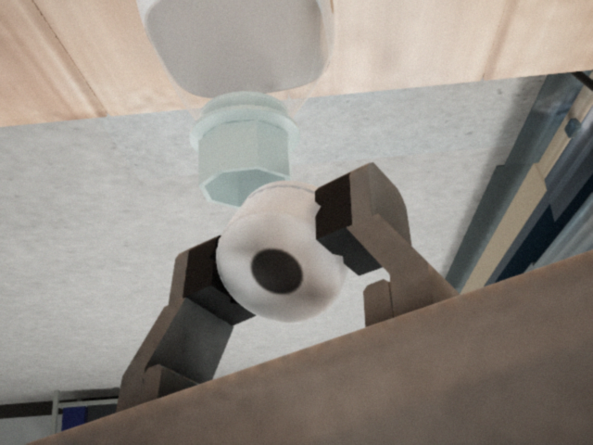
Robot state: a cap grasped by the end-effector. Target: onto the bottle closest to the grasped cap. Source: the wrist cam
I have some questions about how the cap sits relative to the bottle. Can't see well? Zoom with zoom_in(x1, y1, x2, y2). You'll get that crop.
zoom_in(120, 40, 420, 340)
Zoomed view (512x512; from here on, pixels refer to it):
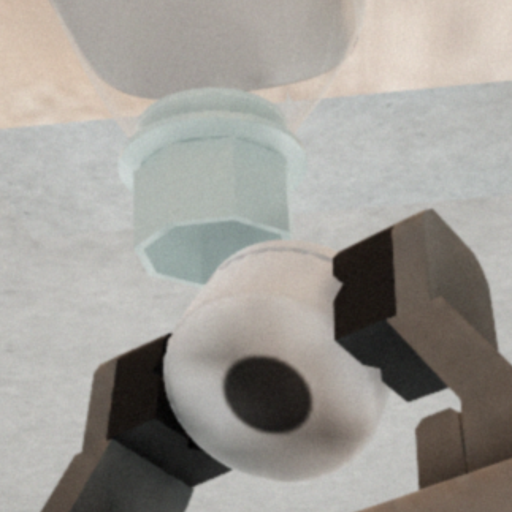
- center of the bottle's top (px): [217, 254]
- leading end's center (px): [300, 332]
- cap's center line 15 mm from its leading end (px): [272, 386]
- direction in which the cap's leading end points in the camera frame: [0.26, -0.48, 0.84]
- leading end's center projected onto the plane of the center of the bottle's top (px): [294, 241]
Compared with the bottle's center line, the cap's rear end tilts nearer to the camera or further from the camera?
nearer
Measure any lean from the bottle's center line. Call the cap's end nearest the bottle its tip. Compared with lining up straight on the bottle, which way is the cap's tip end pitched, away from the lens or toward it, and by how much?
Away from the lens, 37°
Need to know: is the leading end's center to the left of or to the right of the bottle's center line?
right
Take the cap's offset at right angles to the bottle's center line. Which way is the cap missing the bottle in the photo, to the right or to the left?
It's missing it to the right.
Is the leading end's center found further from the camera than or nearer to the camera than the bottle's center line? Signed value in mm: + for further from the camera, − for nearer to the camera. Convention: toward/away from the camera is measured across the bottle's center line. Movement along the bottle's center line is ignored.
-3.2
